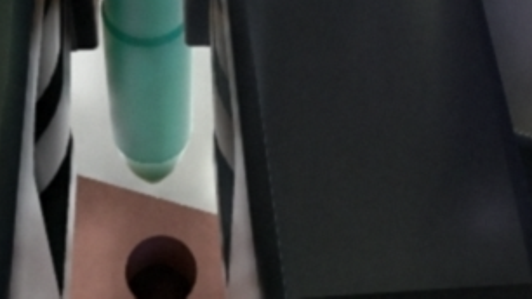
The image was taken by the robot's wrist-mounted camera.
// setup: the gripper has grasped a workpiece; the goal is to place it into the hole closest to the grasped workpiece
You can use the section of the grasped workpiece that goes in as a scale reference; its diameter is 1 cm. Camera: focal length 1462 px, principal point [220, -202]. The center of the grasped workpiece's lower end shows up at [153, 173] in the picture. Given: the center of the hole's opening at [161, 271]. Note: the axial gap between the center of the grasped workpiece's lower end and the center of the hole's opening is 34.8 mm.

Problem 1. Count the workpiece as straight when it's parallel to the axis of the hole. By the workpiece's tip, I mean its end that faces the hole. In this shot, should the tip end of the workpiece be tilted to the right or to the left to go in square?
It should be tilted to the left.

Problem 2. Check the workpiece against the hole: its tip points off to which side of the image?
Right

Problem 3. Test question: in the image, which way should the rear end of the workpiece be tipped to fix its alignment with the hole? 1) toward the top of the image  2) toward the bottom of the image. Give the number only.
2

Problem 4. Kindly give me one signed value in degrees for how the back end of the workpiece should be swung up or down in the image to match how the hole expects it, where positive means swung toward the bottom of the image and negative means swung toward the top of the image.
+7°

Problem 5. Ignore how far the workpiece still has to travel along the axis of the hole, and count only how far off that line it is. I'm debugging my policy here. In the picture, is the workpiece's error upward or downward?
Upward
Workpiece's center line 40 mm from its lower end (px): [146, 15]
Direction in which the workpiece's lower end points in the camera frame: [-0.02, 0.62, 0.78]
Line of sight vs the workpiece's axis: 24 deg
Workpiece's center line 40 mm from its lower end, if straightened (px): [158, 54]
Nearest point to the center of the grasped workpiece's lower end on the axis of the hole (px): [166, 201]
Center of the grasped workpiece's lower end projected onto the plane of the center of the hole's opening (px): [149, 246]
